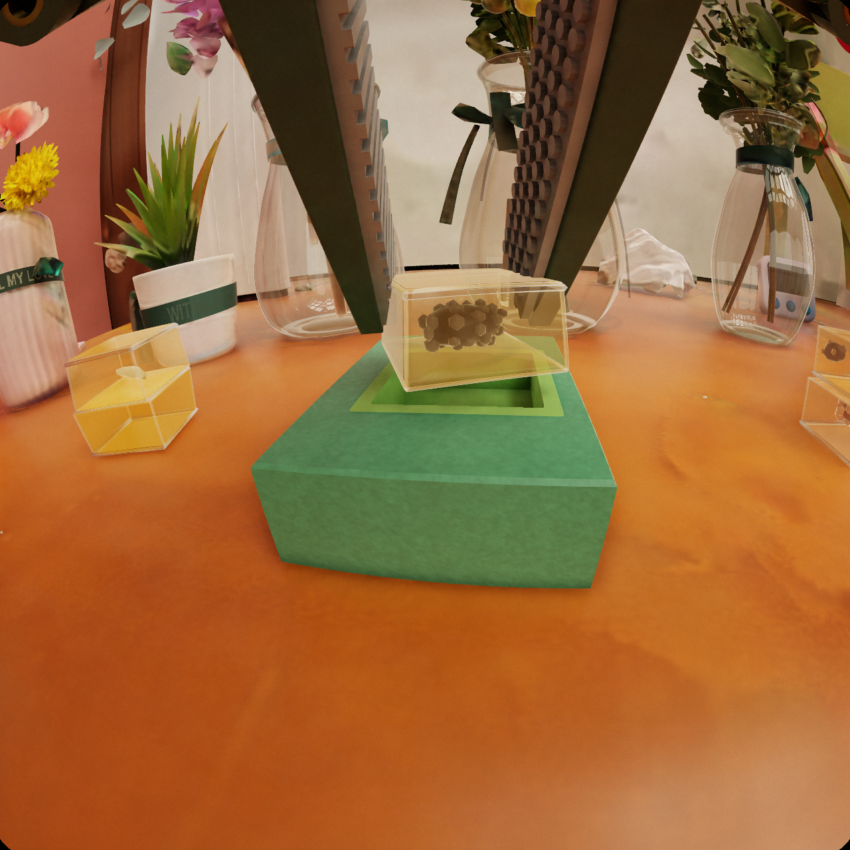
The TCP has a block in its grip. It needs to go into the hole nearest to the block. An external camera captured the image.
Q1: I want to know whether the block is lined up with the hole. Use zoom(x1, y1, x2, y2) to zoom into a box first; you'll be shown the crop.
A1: zoom(290, 140, 680, 530)
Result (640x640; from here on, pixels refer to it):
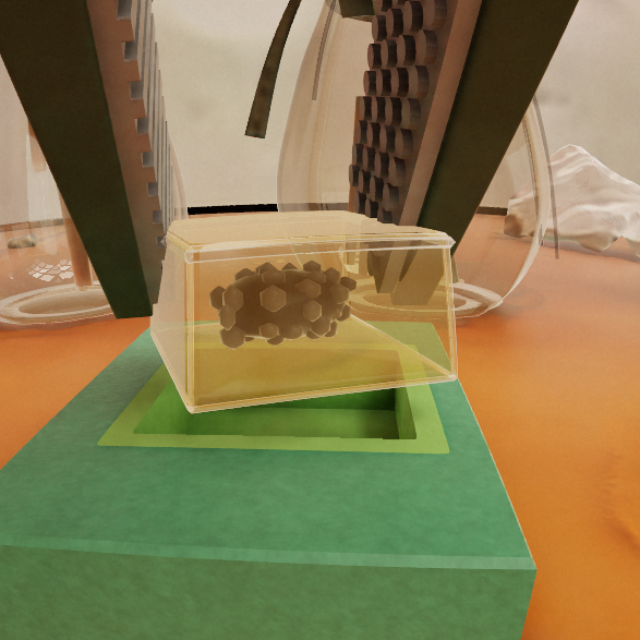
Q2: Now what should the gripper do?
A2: Roll the block 23° clockwise, as seen from its rear end. Shift the block 1.5 mm to the far side. Then slide it straight in.
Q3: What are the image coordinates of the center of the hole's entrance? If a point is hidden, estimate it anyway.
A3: (285, 384)
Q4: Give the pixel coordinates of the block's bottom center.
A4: (286, 353)
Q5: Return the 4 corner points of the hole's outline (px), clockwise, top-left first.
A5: (194, 348), (397, 350), (417, 439), (131, 433)
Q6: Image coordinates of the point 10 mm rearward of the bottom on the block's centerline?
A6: (283, 272)
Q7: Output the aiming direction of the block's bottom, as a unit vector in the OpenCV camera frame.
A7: [0.06, 0.90, 0.44]
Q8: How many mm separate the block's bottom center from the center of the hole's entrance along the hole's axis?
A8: 4.4 mm
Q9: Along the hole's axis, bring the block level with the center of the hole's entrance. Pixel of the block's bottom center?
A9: (286, 388)
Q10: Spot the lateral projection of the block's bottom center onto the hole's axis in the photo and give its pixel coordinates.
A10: (284, 350)
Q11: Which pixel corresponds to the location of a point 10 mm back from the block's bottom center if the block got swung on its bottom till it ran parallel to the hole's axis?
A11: (283, 272)
